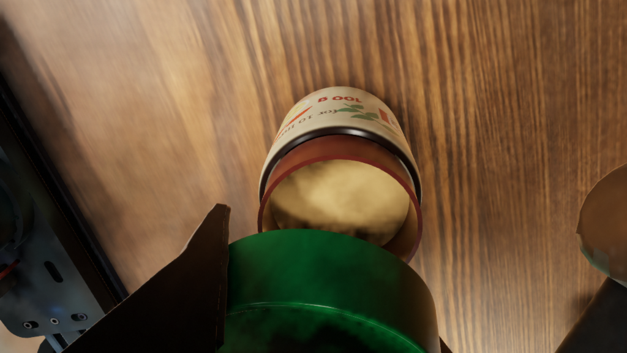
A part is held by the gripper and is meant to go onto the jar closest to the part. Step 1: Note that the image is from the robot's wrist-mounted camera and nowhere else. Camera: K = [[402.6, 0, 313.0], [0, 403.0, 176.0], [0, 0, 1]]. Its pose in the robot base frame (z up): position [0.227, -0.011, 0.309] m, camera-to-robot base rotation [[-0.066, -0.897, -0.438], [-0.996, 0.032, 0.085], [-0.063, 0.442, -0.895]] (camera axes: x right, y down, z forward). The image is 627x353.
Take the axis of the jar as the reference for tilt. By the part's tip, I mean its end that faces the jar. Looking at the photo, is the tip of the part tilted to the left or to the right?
To the right.

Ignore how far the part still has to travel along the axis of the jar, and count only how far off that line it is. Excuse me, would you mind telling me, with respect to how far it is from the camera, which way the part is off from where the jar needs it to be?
Too far from the camera

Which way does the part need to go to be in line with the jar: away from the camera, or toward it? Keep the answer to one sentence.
It needs to go toward the camera.

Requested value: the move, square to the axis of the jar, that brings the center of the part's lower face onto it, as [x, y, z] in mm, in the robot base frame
[4.0, -7.2, 0.0]

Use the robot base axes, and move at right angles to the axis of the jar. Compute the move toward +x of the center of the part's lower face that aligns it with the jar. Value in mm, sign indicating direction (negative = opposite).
4.0

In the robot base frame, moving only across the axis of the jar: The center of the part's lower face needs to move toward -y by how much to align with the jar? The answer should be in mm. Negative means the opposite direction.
7.2

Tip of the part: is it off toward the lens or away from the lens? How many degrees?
Toward the lens, 10.1°

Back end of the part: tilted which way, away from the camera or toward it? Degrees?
Away from the camera, 10.1°

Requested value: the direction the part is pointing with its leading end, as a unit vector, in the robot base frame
[0.17, -0.06, -0.98]

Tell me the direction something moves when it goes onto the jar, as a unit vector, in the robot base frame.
[0.00, 0.00, -1.00]

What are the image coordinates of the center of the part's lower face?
(313, 315)

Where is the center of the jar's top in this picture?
(338, 230)

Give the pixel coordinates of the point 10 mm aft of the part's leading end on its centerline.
(308, 347)

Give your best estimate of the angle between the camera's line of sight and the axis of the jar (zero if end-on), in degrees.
33.8

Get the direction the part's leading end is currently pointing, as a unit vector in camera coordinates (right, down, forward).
[0.11, -0.59, 0.80]

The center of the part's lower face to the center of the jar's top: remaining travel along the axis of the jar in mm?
36.4 mm

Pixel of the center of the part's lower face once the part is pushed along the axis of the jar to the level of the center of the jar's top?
(319, 240)

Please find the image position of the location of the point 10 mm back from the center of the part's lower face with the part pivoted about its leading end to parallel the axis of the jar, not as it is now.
(310, 343)

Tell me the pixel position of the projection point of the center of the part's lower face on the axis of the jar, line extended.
(338, 304)

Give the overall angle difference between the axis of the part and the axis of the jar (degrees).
10.5
